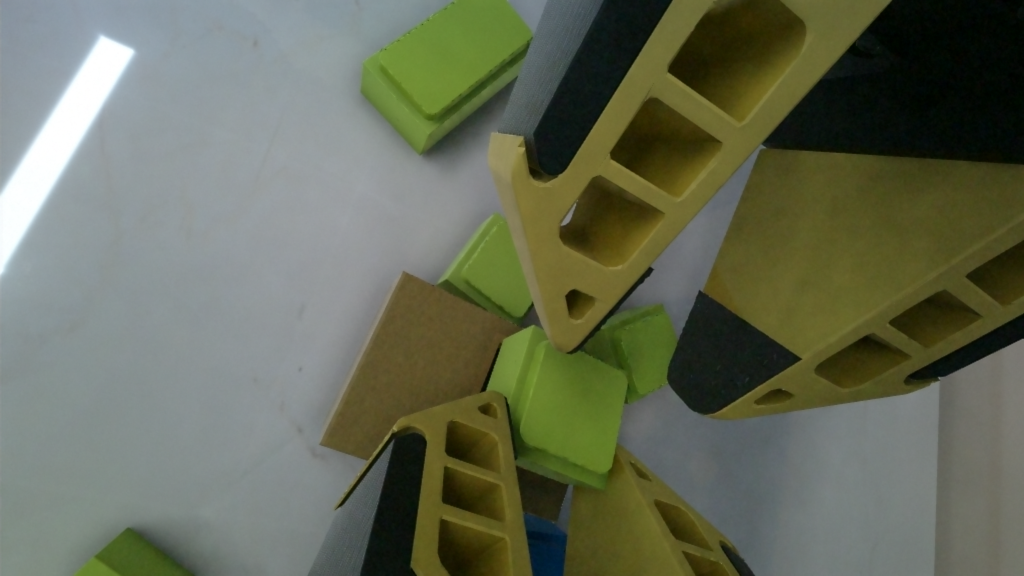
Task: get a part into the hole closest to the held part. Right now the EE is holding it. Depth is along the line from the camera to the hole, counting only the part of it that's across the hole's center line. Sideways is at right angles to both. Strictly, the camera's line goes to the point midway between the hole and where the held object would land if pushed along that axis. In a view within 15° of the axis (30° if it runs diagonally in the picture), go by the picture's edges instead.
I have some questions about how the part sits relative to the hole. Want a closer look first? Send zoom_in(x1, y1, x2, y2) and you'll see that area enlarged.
zoom_in(390, 270, 670, 550)
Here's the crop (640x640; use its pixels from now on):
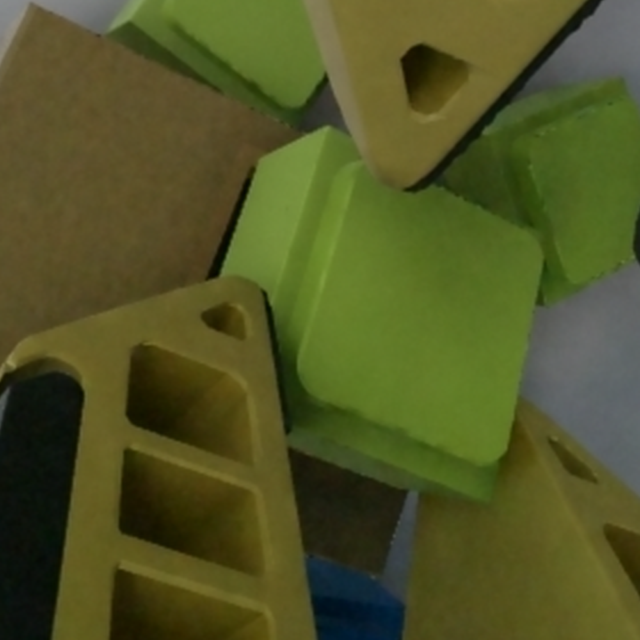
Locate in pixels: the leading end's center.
(328, 319)
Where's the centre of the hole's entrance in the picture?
(309, 321)
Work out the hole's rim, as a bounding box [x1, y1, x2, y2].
[157, 164, 442, 477]
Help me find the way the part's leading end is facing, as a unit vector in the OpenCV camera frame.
[-0.42, 0.30, 0.86]
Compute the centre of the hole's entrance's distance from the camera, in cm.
13.9 cm
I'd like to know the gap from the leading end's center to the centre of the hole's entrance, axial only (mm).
9
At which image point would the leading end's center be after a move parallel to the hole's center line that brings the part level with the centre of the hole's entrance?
(301, 310)
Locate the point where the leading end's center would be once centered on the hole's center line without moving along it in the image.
(337, 330)
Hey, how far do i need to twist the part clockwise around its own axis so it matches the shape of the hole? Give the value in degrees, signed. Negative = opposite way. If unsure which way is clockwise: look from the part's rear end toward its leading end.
-1
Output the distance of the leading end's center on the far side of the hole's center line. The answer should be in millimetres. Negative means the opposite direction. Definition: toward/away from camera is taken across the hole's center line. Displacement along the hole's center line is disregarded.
-2
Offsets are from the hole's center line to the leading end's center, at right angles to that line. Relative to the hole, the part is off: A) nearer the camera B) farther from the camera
A
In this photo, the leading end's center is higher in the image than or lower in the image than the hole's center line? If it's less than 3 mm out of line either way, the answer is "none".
none
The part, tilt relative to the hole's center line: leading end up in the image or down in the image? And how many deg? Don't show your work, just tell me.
11° down
